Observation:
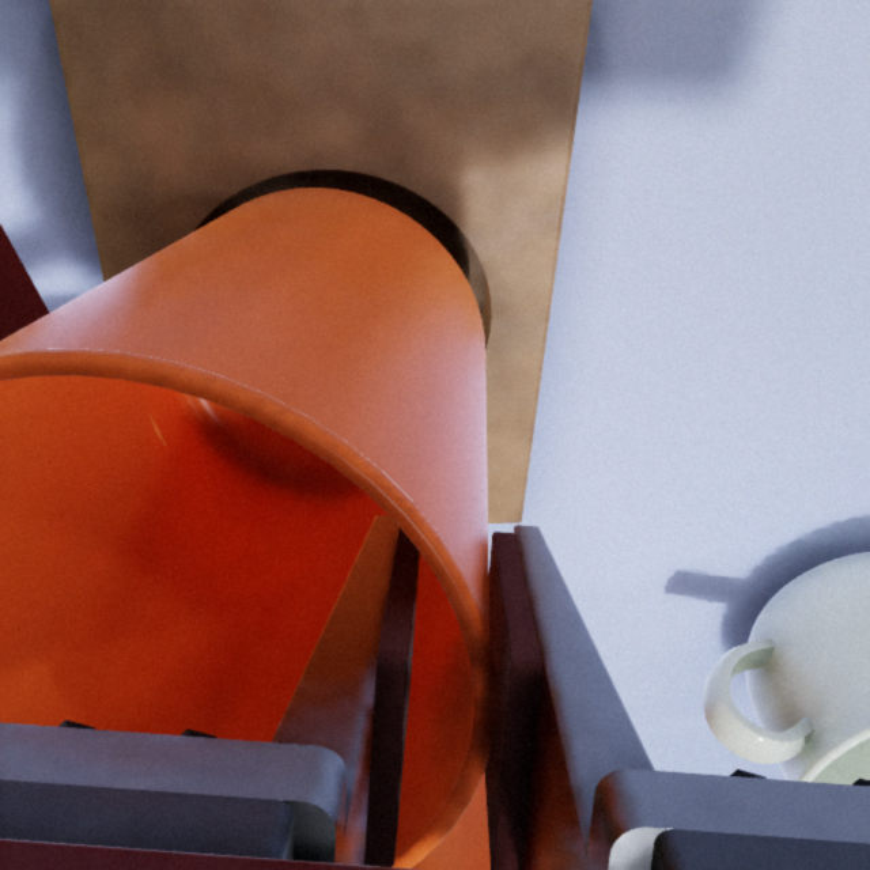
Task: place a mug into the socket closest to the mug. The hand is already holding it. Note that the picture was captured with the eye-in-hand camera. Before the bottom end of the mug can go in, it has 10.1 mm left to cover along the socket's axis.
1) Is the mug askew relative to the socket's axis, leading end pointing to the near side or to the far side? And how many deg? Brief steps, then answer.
Leading end at (326, 347)
50 mm back along its center line: (265, 458)
If it were straight, that would be at (316, 504)
The difference has a component of 37.7 px to the near side
At about 4.47 px/mm, that's 37.7 / 4.47 = 8.4 mm
Its back end leans asin(8.4 / 50) = 10° that way, so its leading end points to the far side
Final answer: 10° to the far side
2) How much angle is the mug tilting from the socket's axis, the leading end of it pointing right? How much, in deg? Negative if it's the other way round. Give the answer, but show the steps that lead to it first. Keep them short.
Leading end at (326, 347)
50 mm back along its center line: (265, 458)
If it were straight, that would be at (316, 504)
The difference has a component of 53.8 px left
At about 5.97 px/mm, that's 53.8 / 5.97 = 9.0 mm
Its back end leans asin(9.0 / 50) = 10° that way, so its leading end points right
Final answer: 10
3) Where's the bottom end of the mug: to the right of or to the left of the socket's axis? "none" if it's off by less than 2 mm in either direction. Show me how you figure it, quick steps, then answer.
Leading end at (326, 347), socket at (332, 322)
Gap along the axis ≈ 10.1 mm
Pushed straight in, it lands at (328, 322)
Its miss has a component of 4.5 px left
Scale that way ≈ 4.53 px/mm
Offset = 4.5 / 4.53 = 1.0 mm
Final answer: none
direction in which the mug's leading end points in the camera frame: [0.10, -0.45, 0.89]
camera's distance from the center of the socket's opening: 21.2 cm
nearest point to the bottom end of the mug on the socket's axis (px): (331, 347)
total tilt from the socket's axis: 14°
